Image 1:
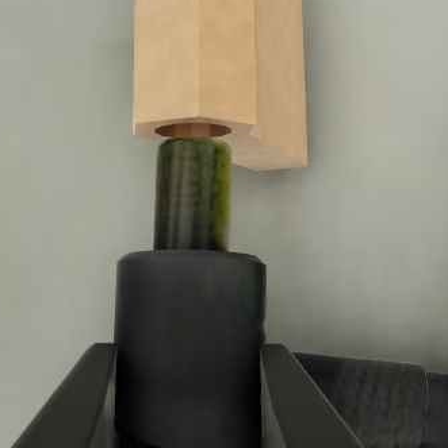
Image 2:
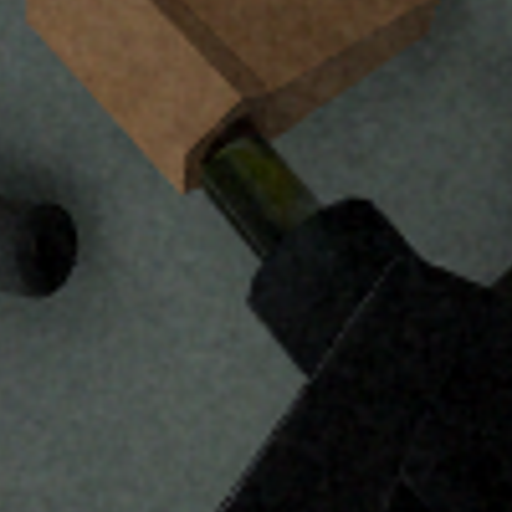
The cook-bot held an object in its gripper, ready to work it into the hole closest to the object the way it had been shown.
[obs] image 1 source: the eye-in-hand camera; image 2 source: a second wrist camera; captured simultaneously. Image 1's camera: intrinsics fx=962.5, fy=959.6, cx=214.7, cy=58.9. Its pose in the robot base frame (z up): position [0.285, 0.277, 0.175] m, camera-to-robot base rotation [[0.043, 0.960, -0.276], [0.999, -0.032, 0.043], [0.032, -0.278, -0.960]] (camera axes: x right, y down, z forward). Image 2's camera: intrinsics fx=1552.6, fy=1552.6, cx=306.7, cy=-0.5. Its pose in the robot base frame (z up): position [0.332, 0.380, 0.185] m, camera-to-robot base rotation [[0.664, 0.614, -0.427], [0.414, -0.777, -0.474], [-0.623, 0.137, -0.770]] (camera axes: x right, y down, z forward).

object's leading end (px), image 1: (194, 144)
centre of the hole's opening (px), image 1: (193, 131)
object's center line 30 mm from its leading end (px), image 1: (188, 399)
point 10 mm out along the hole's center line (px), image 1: (193, 209)
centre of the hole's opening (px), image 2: (235, 140)
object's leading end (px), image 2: (230, 160)
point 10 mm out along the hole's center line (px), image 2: (291, 200)
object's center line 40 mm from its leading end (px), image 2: (464, 435)
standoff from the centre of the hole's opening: 2.3 mm
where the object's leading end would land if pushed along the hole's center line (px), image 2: (217, 146)
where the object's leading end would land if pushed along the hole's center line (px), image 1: (194, 125)
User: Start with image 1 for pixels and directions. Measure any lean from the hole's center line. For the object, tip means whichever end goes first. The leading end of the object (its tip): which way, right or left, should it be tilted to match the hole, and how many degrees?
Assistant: Left, 2°
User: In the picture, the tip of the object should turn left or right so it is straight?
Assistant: left
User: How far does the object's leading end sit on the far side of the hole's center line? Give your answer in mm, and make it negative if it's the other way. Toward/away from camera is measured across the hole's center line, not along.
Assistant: -3.2
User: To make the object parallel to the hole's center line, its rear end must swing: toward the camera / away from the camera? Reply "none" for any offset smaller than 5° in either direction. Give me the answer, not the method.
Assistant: none
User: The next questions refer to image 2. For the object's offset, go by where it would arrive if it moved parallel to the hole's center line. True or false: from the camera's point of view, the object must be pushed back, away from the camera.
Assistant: True
